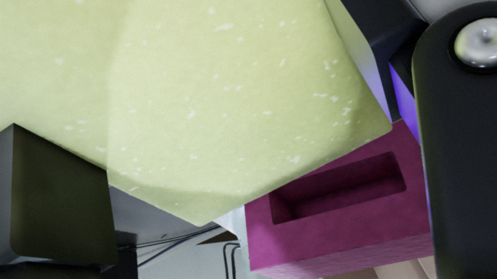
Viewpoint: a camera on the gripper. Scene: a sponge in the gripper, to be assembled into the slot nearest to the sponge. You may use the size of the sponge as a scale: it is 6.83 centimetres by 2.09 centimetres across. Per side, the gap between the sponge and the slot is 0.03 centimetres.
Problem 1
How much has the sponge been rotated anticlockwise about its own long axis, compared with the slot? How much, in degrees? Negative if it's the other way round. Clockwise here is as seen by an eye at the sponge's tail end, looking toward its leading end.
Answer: 11.0
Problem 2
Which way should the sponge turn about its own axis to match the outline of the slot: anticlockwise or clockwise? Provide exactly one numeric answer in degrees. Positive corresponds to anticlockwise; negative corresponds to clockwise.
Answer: -11.0
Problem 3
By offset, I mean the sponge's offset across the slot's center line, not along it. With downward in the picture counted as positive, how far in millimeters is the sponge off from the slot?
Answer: +15.2 mm
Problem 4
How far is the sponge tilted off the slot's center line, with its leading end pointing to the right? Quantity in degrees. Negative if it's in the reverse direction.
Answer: -0.7
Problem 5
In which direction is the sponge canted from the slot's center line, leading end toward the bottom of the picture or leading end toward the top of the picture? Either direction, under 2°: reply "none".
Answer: none
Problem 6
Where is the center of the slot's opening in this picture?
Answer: (330, 189)
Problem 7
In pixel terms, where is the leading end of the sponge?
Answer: (280, 157)
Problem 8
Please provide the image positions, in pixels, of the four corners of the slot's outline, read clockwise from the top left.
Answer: (267, 188), (393, 150), (407, 190), (272, 225)
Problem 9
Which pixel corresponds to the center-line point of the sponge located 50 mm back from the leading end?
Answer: (190, 63)
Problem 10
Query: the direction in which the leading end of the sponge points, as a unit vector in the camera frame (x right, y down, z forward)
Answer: [0.46, 0.45, 0.77]
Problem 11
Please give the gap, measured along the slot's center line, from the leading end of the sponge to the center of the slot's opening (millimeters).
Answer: 74.5 mm
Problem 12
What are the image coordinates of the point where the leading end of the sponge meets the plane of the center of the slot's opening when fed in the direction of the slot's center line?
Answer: (342, 217)
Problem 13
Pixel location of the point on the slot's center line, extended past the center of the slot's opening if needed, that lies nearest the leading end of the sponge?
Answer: (268, 120)
